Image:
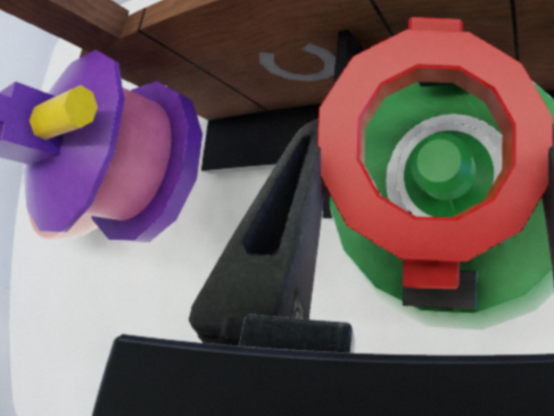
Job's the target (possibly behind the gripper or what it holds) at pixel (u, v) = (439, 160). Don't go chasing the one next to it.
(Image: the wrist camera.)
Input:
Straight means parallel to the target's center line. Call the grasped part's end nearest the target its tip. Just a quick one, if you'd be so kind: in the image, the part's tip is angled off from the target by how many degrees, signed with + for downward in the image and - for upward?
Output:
-8.9°
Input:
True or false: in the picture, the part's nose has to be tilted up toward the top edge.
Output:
False
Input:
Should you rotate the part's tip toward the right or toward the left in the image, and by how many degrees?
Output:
Toward the right, 15.0°
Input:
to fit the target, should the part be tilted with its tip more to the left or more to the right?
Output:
right
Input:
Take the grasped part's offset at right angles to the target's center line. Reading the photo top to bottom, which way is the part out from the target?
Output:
Toward the top
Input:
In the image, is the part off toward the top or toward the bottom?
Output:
Top
